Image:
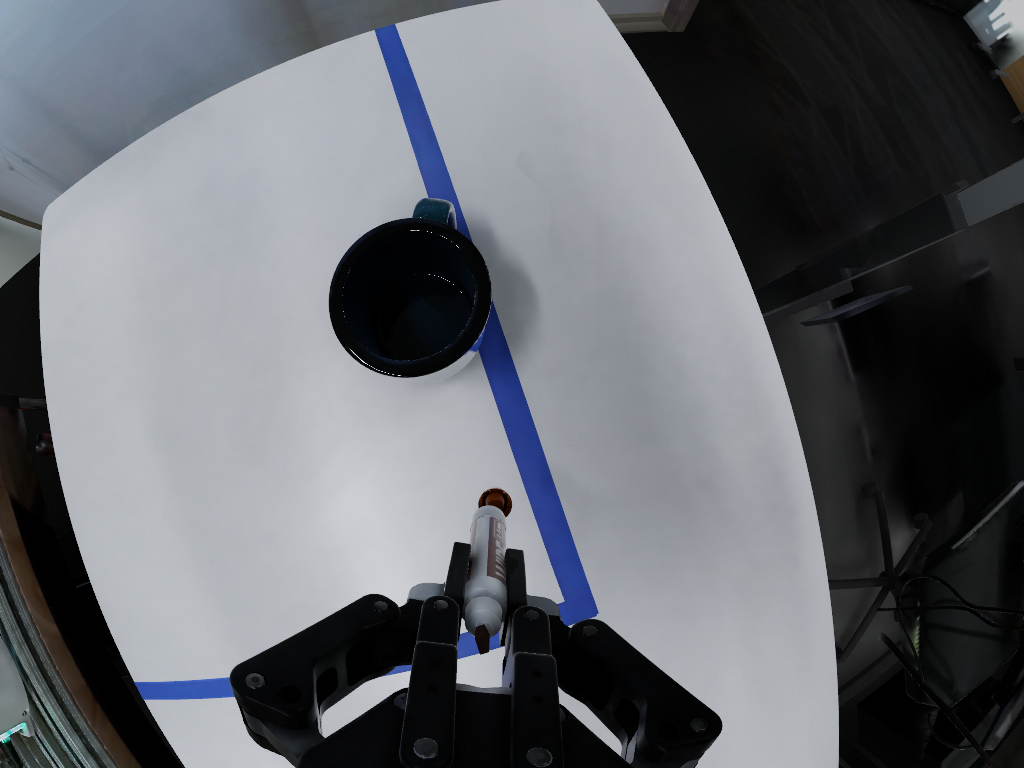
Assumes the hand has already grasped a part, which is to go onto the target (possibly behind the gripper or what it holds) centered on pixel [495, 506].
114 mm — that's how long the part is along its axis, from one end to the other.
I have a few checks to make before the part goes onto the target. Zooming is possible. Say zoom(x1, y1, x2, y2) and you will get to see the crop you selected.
zoom(430, 460, 530, 560)
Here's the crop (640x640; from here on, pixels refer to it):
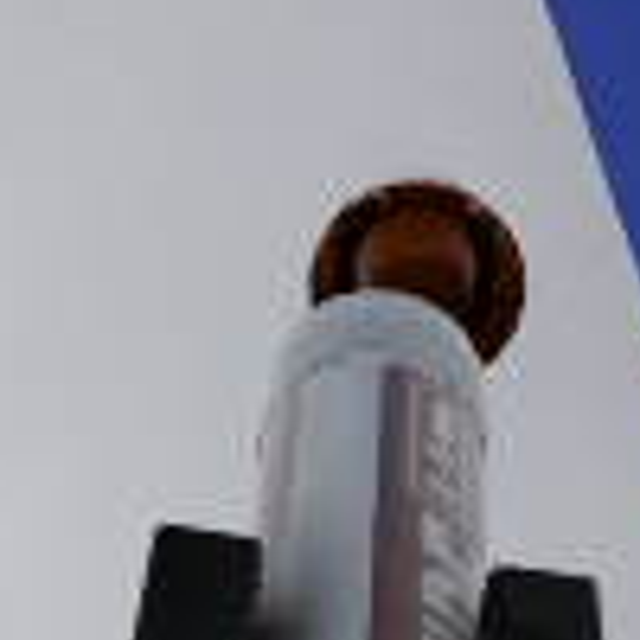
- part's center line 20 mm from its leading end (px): (371, 480)

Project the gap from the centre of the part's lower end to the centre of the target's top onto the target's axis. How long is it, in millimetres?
Can't tell exactly from nearly end-on: about 0 to 21 mm. A look from the side would help.
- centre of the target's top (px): (418, 298)

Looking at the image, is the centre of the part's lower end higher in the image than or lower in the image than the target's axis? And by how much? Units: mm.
6.7 mm lower

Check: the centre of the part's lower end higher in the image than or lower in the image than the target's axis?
lower
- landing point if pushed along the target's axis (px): (376, 375)
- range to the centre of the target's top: 25.2 cm
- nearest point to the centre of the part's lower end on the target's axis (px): (420, 311)

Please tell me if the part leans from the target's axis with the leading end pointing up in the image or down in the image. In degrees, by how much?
8 deg up
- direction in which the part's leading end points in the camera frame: [-0.03, -0.06, 1.00]
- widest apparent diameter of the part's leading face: 217 px
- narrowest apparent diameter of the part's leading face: 199 px
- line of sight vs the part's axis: 20 deg

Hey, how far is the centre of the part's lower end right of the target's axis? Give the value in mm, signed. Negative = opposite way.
-3.6
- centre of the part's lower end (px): (376, 390)
